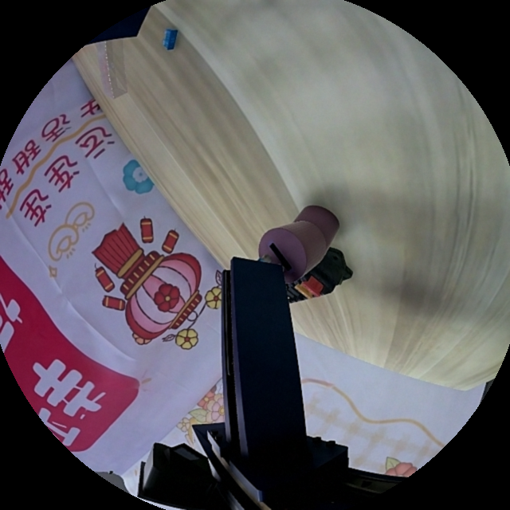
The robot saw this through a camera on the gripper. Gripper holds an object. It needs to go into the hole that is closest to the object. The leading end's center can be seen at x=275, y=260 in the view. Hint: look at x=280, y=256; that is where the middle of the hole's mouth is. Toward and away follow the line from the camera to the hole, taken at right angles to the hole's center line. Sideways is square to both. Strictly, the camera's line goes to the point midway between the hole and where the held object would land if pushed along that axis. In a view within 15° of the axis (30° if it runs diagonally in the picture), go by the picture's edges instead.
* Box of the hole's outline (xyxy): [269, 242, 292, 271]
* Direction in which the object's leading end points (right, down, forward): [0.46, -0.61, 0.65]
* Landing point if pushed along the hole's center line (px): x=277, y=259
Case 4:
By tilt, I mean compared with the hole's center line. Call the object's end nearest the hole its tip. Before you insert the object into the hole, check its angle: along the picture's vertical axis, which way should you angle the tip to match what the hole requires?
Down
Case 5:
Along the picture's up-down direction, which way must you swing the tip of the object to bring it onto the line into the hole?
Downward
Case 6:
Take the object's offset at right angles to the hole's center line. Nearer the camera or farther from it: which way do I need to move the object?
Nearer the camera.
